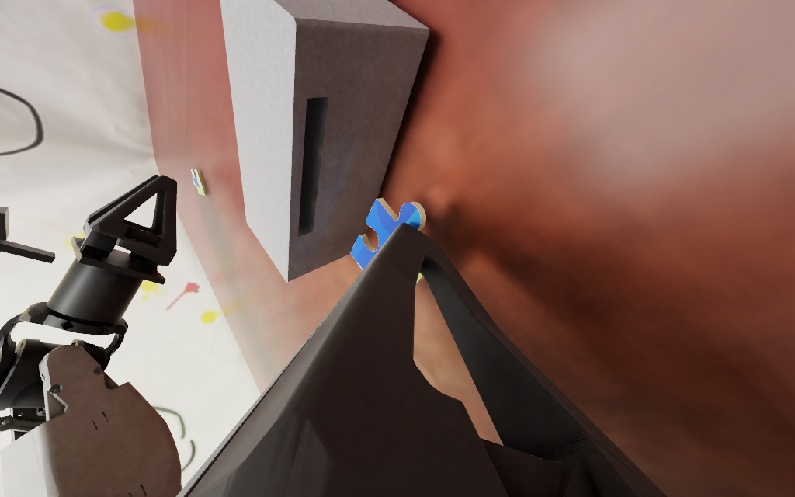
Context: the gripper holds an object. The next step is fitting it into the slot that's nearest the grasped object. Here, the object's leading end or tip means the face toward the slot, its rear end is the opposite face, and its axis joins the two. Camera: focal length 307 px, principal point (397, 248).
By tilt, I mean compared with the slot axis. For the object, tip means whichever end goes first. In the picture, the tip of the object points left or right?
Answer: right

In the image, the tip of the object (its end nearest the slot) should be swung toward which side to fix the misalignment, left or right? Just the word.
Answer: left

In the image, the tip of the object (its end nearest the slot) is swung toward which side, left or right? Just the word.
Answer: right

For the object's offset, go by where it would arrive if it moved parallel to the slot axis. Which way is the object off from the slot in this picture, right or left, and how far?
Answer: Right, 3.5 mm

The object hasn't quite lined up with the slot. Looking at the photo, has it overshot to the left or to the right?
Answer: It has overshot to the right.

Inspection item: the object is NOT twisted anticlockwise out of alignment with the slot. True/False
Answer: True

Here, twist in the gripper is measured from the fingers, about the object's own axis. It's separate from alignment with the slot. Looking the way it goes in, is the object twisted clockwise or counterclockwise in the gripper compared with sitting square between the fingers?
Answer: It's twisted counterclockwise in the gripper.

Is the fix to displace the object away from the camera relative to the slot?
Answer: No

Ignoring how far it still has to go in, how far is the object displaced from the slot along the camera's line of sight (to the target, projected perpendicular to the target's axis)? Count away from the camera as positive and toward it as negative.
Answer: +21.1 mm

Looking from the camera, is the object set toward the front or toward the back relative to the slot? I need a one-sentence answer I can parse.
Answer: It is set toward the back.
